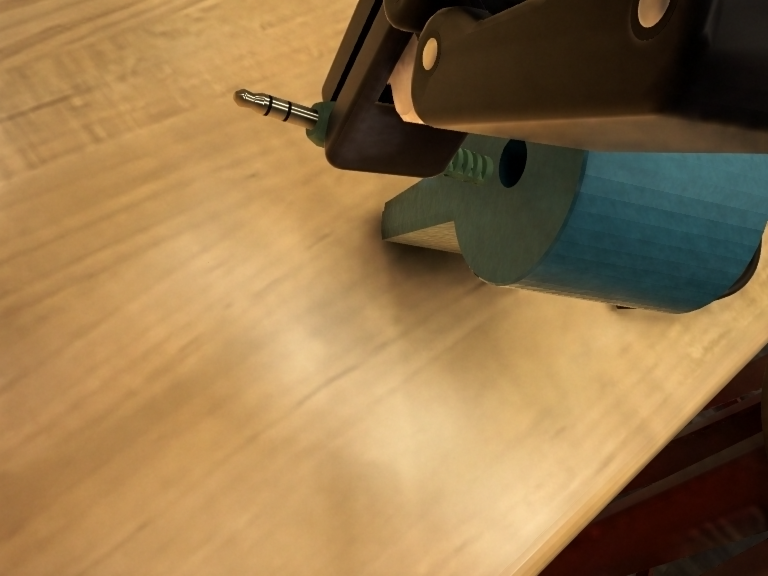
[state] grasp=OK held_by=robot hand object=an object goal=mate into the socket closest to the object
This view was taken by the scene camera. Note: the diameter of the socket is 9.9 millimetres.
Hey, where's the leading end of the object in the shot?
(484, 171)

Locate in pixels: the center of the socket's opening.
(512, 161)

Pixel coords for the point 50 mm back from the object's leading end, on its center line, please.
(240, 97)

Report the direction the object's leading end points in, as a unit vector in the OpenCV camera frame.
[0.85, 0.19, 0.50]

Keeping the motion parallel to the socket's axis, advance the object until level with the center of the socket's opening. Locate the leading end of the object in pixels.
(507, 176)

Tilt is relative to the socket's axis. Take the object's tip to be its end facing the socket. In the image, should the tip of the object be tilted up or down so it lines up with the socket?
up

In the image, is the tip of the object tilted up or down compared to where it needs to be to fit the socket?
down

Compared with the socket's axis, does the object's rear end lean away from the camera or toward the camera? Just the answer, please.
Toward

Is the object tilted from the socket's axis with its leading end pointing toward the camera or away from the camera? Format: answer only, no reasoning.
Away

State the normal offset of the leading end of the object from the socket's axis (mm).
3 mm
